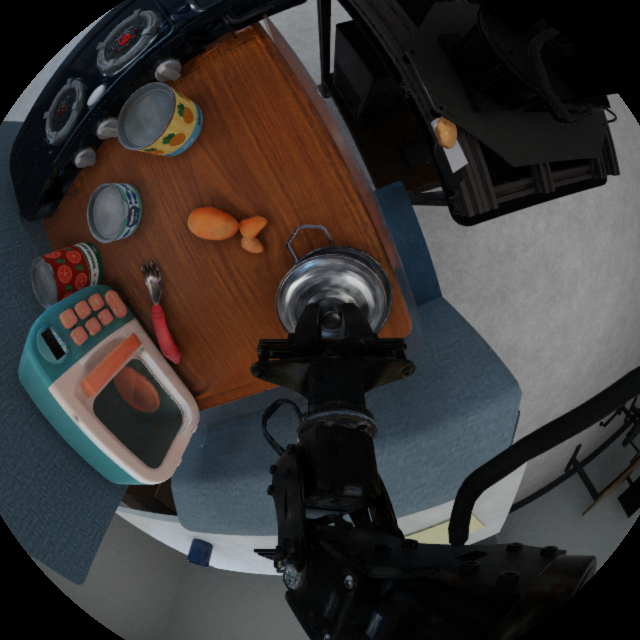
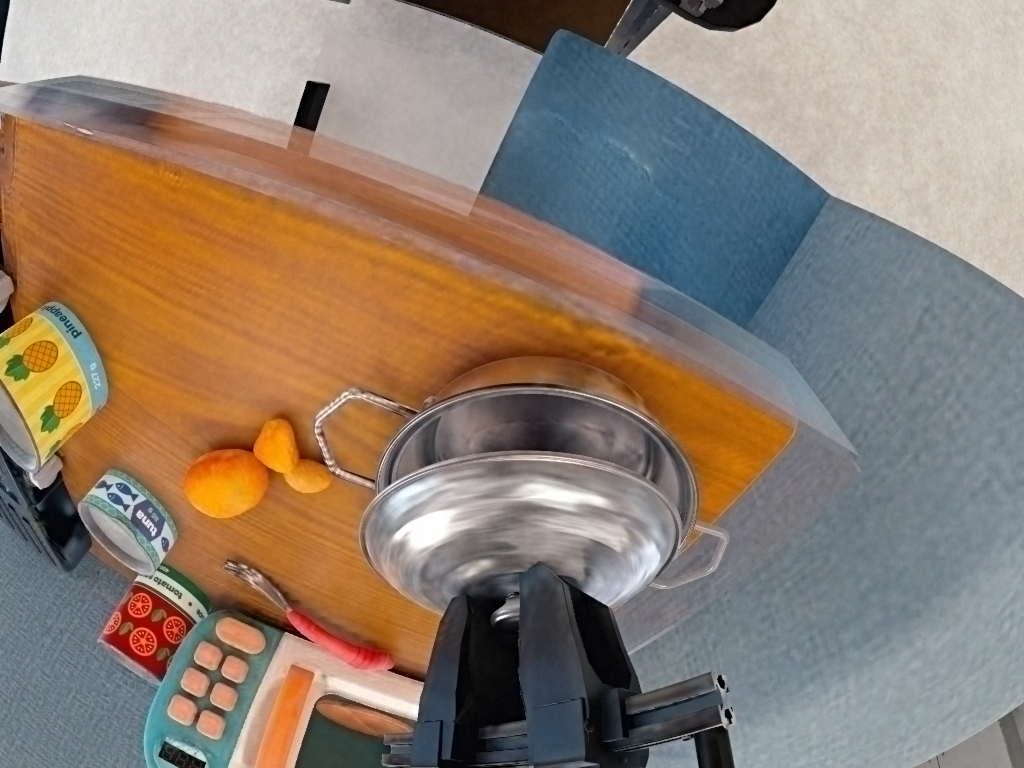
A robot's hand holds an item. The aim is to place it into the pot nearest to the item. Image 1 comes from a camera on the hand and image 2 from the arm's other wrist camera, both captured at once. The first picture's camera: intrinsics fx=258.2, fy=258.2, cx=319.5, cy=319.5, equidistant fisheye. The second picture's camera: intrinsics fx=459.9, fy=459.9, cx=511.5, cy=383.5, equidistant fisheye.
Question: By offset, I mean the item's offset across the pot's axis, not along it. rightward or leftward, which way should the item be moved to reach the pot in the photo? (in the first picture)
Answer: rightward
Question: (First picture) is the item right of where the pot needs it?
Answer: no
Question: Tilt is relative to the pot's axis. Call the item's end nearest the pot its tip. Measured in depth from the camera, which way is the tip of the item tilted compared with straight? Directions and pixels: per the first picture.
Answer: Toward the camera
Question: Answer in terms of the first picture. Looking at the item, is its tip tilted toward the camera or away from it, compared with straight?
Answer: toward
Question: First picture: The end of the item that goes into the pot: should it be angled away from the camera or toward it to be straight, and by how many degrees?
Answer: Away from the camera, 8°
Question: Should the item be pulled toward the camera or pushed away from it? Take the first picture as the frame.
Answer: pulled
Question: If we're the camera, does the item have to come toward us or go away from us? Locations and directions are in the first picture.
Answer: toward us
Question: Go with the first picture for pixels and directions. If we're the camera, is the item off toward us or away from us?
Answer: away from us
